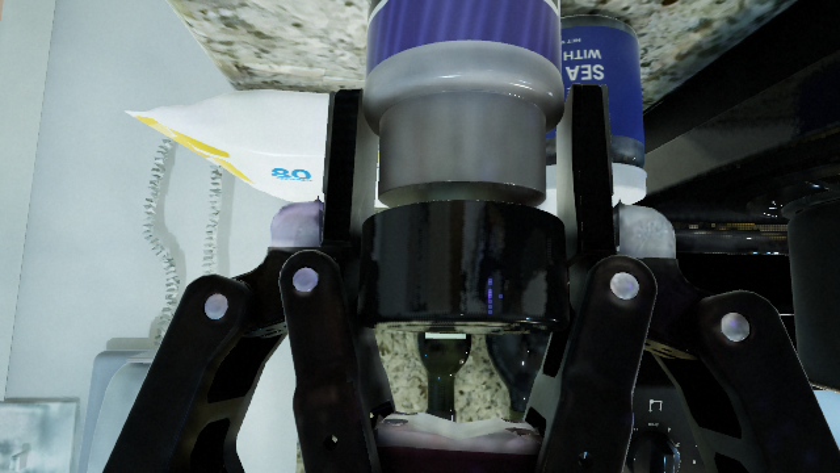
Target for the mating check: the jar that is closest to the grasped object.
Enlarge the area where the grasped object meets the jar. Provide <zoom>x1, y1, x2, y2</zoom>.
<zoom>290, 110, 600, 420</zoom>
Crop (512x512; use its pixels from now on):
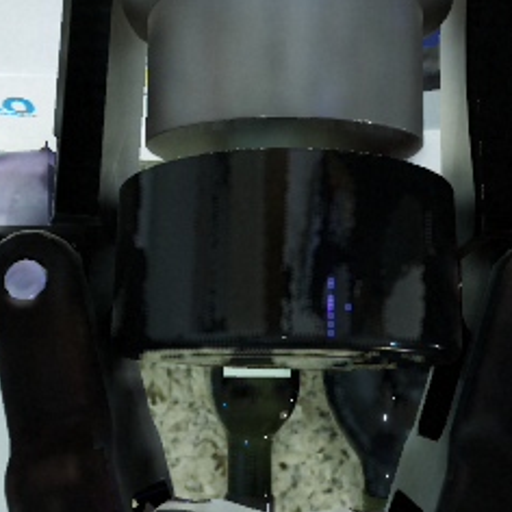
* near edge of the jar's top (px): (282, 117)
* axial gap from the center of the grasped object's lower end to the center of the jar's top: 7.4 mm
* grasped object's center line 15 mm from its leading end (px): (282, 310)
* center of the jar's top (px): (282, 151)
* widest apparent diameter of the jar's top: 280 px
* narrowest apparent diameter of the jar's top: 58 px

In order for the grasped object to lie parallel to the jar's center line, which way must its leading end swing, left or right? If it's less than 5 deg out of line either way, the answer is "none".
none
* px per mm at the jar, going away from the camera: 1.4
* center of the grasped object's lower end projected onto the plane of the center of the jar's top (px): (283, 148)
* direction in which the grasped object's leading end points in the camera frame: [0.02, -0.97, 0.25]
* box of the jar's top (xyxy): [145, 117, 424, 175]

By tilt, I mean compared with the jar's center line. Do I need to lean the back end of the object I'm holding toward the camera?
No.

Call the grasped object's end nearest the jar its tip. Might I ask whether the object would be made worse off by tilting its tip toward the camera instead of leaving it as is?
No
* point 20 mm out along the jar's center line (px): (281, 293)
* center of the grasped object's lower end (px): (282, 201)
